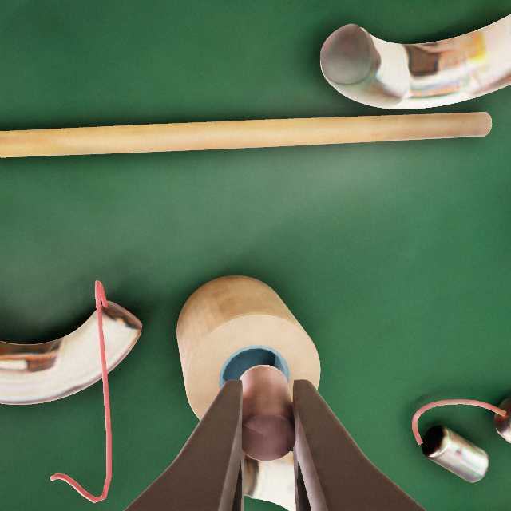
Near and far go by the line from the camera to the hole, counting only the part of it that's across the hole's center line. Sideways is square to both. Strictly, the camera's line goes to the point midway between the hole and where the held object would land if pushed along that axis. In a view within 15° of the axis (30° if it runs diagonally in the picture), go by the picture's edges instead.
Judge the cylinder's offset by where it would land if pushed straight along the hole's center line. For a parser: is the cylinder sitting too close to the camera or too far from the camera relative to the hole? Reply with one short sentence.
It is too close to the camera.

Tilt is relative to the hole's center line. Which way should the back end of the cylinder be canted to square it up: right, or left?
It should be canted right.

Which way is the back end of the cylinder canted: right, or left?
It's canted left.

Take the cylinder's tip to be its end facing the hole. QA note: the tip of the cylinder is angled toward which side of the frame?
Right
